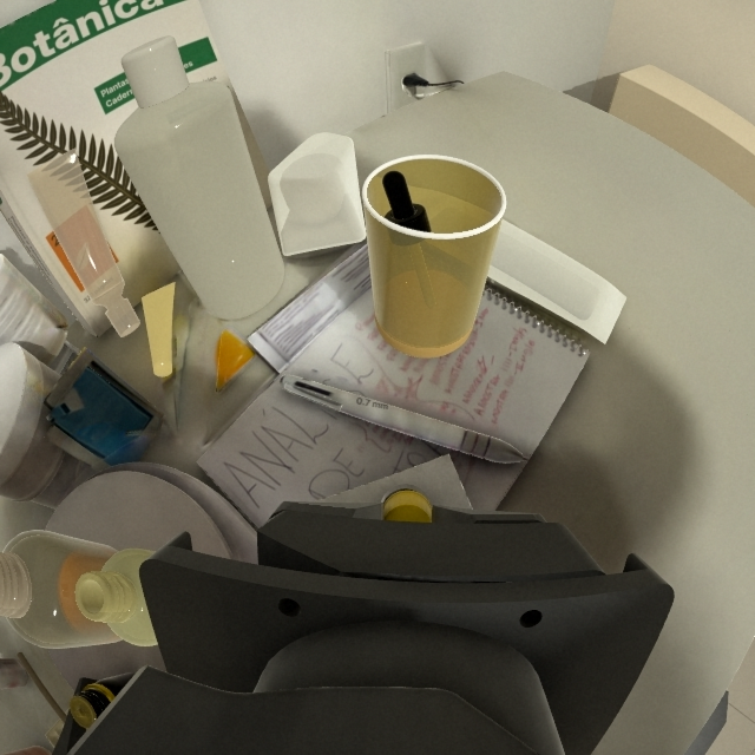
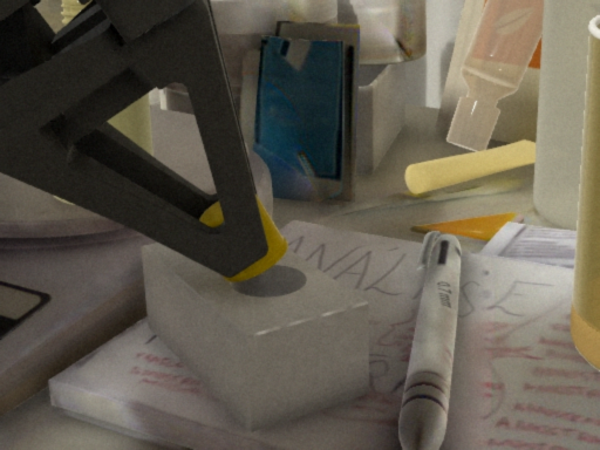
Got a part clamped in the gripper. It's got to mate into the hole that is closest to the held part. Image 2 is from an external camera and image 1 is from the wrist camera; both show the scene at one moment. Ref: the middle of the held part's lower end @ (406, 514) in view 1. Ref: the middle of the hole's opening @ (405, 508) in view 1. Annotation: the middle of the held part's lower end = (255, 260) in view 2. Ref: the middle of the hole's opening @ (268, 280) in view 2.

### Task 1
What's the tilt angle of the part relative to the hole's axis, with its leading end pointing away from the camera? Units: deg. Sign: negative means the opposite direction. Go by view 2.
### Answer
1
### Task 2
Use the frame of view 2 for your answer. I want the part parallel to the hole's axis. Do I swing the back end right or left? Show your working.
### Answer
Leading end at (255, 260)
10 mm back along its center line: (240, 232)
If it were straight, that would be at (254, 229)
The difference has a component of 14.0 px left
At about 3.4 px/mm, that's 14.0 / 3.4 = 4.1 mm
Its back end leans asin(4.1 / 10) = 24° that way, so its leading end points right
So: right
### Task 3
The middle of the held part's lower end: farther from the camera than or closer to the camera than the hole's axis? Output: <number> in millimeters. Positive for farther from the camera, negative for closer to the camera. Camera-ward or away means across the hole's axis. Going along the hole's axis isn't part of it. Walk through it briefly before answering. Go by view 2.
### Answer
Leading end at (255, 260), hole at (268, 280)
Gap along the axis ≈ 7.2 mm
Pushed straight in, it lands at (256, 282)
Its miss has a component of 1.1 px closer to the camera
Scale that way ≈ 1.39 px/mm
Offset = 1.1 / 1.39 = 0.8 mm
So: -0.8
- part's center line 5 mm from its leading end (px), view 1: (406, 517)
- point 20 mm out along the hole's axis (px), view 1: (406, 501)
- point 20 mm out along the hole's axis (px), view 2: (265, 218)
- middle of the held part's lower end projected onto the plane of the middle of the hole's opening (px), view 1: (406, 516)
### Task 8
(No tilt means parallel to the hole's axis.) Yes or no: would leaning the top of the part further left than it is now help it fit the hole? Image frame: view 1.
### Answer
no
